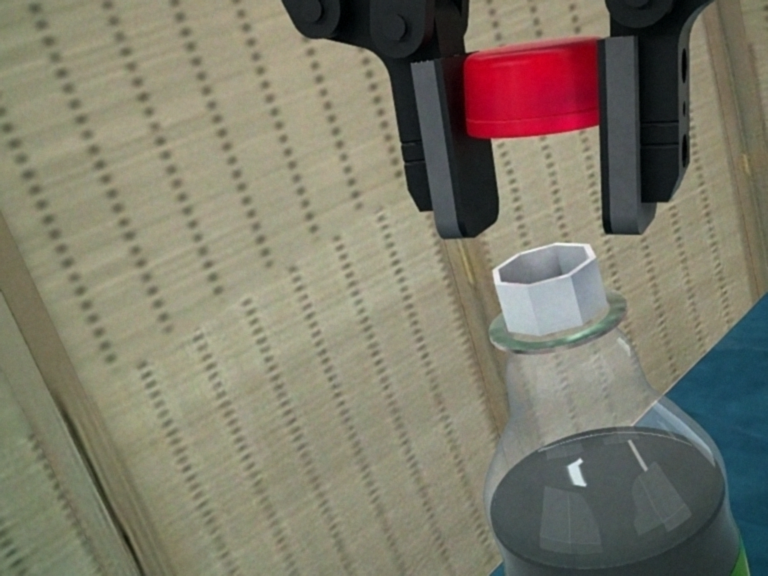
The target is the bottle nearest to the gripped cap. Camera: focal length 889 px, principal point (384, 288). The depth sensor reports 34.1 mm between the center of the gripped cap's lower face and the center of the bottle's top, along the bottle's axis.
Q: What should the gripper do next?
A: Swing the gripped cap's tail end 9° left and 4° closer to the camera, pivoting on its leading end. Shift the gripped cap 7 mm left and 12 mm farther from the camera. Then guide it straight on.
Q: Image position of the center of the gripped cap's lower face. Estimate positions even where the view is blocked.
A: (541, 124)
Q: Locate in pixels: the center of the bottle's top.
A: (542, 263)
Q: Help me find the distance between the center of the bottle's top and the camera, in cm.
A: 21.0 cm
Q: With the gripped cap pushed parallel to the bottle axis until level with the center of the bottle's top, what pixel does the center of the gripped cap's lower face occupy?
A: (579, 274)
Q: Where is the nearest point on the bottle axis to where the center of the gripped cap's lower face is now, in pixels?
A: (505, 123)
